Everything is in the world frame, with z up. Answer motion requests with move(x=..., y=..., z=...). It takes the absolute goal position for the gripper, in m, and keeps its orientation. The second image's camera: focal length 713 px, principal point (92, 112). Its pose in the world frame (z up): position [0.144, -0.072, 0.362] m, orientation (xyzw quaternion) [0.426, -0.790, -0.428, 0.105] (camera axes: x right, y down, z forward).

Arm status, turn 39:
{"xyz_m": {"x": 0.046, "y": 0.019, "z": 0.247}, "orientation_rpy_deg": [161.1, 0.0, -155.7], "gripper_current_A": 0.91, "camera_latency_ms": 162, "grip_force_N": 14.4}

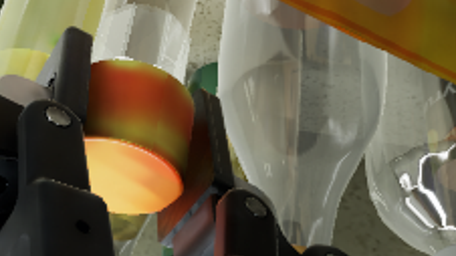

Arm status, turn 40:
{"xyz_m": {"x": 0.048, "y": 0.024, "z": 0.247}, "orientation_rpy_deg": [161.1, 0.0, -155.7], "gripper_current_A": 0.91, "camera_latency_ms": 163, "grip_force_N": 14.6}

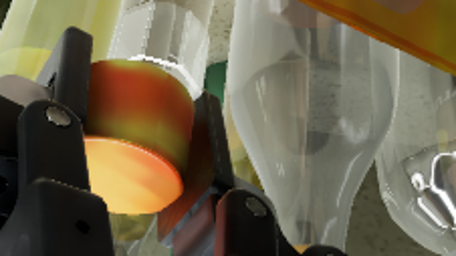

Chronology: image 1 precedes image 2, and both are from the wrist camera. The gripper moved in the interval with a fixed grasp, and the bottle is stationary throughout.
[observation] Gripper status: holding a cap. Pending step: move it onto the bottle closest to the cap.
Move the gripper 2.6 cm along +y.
move(x=0.048, y=0.050, z=0.247)
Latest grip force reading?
14.6 N
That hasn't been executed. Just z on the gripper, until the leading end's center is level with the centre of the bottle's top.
move(x=0.048, y=0.024, z=0.242)
